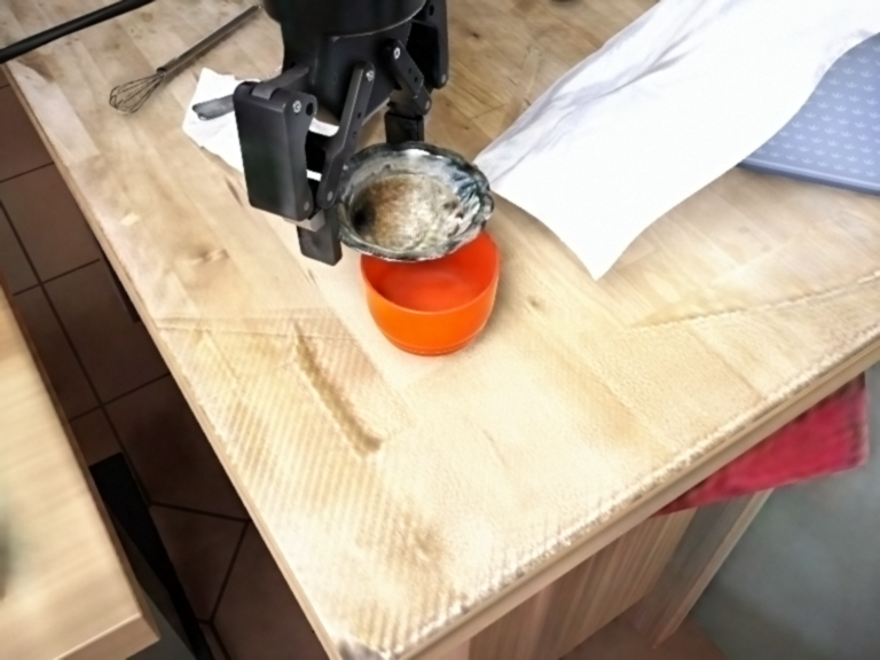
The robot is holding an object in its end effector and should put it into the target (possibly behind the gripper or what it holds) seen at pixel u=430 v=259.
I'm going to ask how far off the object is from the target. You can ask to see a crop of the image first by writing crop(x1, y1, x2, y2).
crop(280, 160, 580, 460)
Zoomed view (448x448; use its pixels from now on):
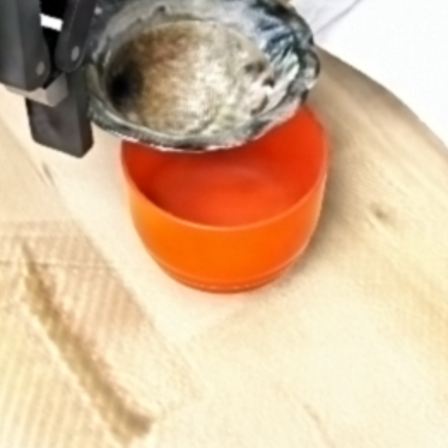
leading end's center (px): [190, 112]
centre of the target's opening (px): [224, 148]
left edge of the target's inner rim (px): [125, 149]
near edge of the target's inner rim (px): [226, 225]
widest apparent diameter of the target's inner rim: 197 px
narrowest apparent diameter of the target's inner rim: 145 px
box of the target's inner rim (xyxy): [126, 78, 323, 224]
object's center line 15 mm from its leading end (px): [191, 82]
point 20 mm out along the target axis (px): [225, 108]
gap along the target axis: 0.7 mm
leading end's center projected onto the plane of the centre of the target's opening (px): [190, 113]
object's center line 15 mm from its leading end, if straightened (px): [190, 82]
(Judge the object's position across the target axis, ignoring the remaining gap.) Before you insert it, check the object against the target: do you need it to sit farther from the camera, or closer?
Closer
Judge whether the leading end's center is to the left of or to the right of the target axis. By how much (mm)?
12.2 mm left
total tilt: 1°
